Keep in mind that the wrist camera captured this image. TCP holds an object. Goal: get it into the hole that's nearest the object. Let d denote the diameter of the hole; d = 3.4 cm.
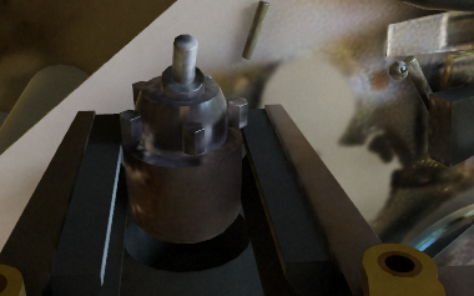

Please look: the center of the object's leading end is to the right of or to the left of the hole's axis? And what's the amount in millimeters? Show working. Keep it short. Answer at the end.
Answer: Leading end at (185,211), hole at (187,233)
Gap along the axis ≈ 6.8 mm
Pushed straight in, it lands at (186,233)
Its miss has a component of 1.0 px to the left
Scale that way ≈ 3.74 px/mm
Offset = 1.0 / 3.74 = 0.3 mm
Final answer: 0.3 mm left
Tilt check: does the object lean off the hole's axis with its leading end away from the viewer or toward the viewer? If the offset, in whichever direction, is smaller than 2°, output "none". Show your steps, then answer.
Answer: If it were straight, the object would be seen about 59° from end-on
It's seen about 53° from end-on
Its rear end leans 59 - 53 = 6° toward the viewer, so its leading end points away from the viewer
Final answer: away
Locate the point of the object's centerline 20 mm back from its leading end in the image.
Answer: (182,146)
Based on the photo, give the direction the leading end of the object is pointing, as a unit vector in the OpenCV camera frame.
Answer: [0.01, 0.83, 0.55]
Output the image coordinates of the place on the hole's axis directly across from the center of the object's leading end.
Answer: (186,211)
